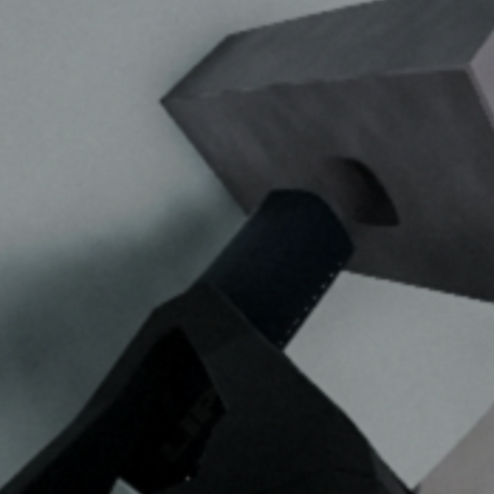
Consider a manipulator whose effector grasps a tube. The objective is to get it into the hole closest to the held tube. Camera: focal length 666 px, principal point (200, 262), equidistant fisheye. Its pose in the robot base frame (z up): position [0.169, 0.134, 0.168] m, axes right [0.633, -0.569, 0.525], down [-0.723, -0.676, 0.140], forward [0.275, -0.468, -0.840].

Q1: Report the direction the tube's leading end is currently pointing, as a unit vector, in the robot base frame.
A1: [1.00, -0.02, -0.08]

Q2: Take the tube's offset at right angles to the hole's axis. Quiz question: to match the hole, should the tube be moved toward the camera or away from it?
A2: Toward it

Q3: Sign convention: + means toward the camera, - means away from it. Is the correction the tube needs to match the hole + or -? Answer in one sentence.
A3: The correction is +.

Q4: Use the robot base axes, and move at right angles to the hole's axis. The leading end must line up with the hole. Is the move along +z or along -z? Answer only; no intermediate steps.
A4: +z

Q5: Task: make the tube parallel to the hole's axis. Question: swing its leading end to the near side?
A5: yes

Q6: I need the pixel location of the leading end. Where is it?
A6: (313, 222)

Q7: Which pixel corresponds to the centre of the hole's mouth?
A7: (356, 192)

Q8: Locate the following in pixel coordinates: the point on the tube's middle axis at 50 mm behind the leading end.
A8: (181, 392)

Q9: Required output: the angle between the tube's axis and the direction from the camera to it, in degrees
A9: 61°

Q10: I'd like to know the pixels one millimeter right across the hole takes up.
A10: 4.3

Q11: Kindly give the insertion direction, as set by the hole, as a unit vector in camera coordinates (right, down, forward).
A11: [0.63, -0.72, 0.28]

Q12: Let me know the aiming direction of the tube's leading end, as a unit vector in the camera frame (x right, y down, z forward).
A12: [0.60, -0.72, 0.35]

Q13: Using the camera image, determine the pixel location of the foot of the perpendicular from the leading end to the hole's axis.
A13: (330, 225)

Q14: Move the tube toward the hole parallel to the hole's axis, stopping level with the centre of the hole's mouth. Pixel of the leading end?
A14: (340, 189)
